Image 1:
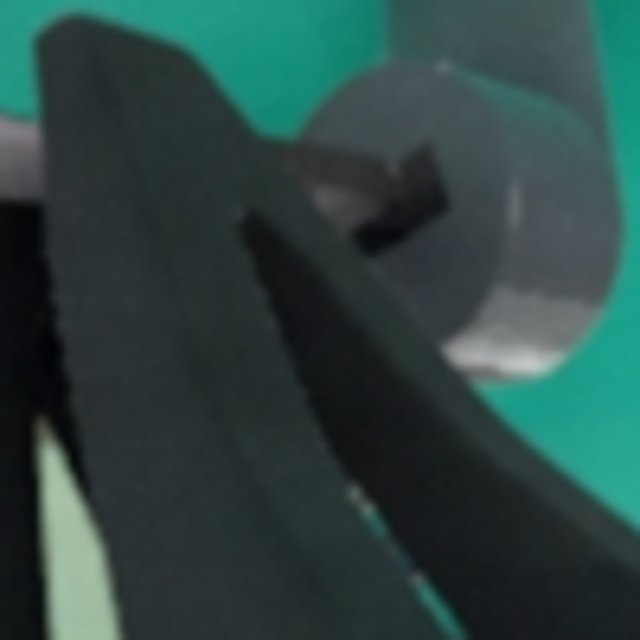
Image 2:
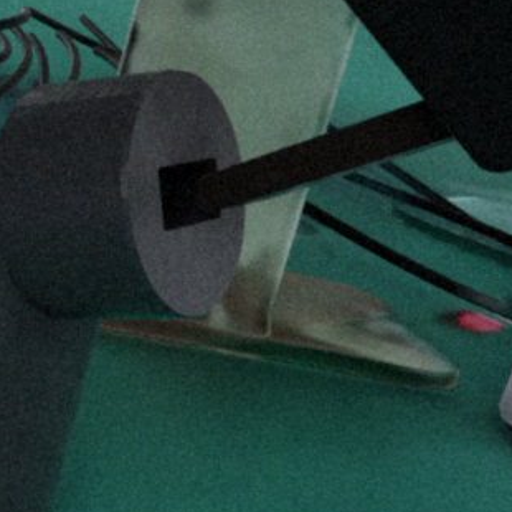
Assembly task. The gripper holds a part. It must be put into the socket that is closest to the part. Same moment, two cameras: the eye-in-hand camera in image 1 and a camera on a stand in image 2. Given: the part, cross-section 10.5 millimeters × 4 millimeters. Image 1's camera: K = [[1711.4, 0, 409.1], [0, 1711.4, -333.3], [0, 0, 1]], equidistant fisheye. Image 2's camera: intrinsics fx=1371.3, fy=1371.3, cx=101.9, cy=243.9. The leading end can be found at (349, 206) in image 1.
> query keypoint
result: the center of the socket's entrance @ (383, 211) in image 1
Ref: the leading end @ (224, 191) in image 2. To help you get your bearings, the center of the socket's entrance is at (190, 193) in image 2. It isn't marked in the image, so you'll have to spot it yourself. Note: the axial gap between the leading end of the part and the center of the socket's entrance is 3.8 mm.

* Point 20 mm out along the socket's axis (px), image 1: (216, 168)
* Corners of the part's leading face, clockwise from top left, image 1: (290, 212), (392, 156), (411, 198), (308, 254)
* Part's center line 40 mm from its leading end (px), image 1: (71, 165)
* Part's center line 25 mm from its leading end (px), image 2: (425, 126)
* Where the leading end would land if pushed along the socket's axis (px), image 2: (193, 193)
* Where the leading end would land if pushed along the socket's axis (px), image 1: (379, 213)

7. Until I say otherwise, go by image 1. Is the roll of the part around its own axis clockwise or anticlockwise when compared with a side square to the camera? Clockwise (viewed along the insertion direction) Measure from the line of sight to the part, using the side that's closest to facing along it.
Anticlockwise

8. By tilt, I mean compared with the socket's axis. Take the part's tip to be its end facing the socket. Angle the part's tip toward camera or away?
toward

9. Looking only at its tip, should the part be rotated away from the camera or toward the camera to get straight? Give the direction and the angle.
Toward the camera, 16°

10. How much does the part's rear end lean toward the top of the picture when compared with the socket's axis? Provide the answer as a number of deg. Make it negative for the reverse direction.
-3

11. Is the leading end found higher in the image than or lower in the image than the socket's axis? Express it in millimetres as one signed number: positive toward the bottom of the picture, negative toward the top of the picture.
+0.2
